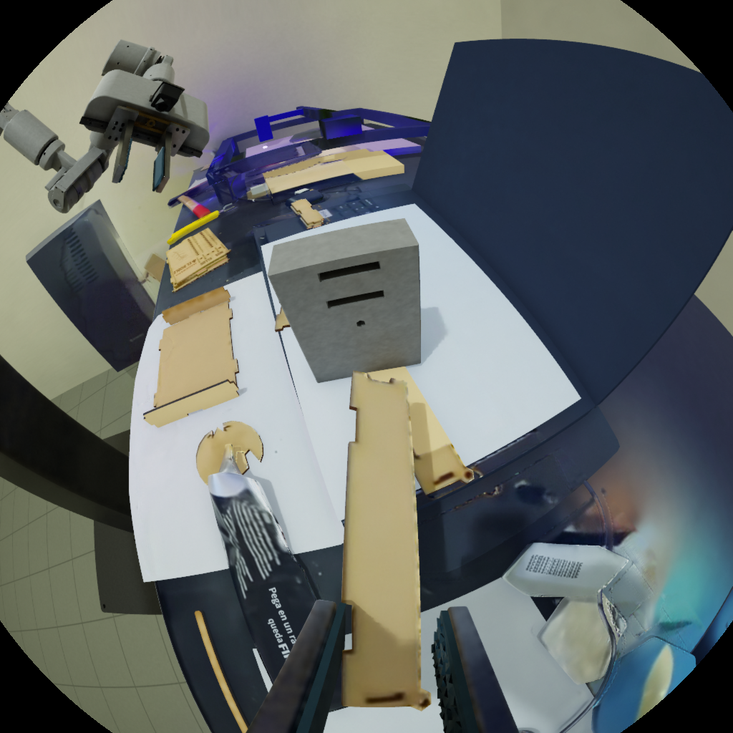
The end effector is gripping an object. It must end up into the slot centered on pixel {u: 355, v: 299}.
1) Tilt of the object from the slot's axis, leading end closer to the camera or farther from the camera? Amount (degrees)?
5° farther
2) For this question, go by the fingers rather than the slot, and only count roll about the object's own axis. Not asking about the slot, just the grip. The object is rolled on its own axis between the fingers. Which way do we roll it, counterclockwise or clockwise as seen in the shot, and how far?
Counterclockwise, 17°
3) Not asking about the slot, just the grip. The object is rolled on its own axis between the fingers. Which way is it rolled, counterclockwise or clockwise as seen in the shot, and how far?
Clockwise, 17°
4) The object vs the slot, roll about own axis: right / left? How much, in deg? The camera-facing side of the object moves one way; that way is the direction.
23° right
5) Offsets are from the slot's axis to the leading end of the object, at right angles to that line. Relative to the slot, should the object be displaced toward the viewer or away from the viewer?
Toward the viewer
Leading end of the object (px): [380, 376]
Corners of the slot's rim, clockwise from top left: [325, 301], [383, 290], [384, 297], [328, 309]
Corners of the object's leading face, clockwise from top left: [353, 370], [407, 380], [405, 383], [352, 373]
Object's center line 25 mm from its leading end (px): [380, 425]
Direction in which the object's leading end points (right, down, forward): [0.02, -0.75, 0.66]
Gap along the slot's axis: 35.5 mm
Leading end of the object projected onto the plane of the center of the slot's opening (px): [369, 321]
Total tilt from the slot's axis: 10°
